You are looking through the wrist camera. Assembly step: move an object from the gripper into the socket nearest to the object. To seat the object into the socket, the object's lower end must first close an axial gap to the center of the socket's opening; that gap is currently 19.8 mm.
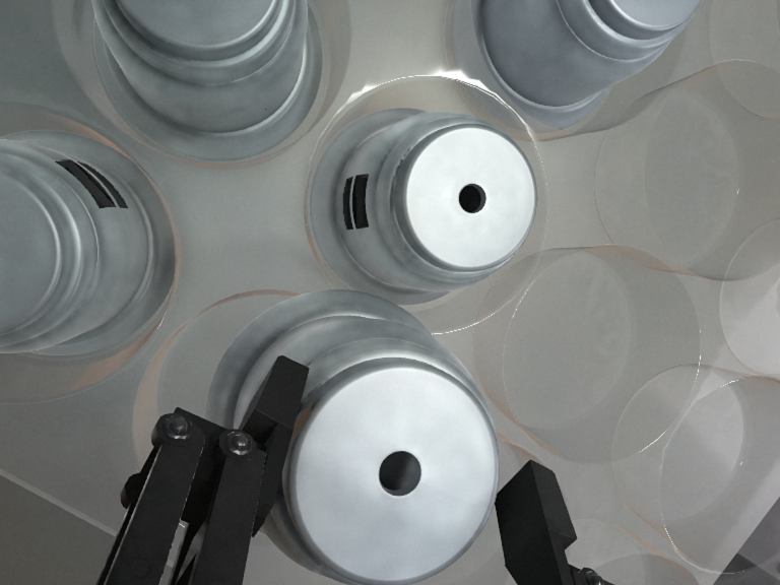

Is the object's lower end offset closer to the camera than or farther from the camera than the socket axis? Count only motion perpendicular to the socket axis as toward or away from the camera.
Closer
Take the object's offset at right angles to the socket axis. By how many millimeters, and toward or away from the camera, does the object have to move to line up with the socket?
1.6 mm away from the camera.
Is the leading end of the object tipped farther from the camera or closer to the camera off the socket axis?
Farther
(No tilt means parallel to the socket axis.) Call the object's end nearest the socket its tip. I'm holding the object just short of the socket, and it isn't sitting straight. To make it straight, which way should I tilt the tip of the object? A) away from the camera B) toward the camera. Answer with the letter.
B
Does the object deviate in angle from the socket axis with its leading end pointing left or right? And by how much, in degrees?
3.4° left
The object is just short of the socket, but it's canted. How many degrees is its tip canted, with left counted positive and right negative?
+3.4°
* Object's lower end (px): [337, 415]
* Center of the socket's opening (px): [272, 422]
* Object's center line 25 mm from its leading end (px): [350, 427]
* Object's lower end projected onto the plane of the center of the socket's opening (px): [329, 399]
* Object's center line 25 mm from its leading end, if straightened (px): [349, 440]
